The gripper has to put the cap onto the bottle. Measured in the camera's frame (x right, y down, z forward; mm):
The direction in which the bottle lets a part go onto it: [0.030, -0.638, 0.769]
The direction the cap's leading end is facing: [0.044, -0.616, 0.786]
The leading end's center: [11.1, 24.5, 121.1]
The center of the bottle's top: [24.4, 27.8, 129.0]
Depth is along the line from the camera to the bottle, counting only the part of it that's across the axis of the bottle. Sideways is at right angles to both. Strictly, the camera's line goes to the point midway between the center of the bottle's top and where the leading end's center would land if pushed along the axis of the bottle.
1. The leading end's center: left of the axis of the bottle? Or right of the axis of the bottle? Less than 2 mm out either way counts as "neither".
Left

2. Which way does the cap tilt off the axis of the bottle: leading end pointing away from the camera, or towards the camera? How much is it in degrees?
Away, 2°

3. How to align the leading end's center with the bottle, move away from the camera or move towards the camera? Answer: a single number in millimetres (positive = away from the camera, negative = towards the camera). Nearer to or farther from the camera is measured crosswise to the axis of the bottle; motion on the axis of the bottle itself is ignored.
9

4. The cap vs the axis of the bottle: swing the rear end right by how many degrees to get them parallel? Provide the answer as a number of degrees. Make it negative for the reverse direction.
1
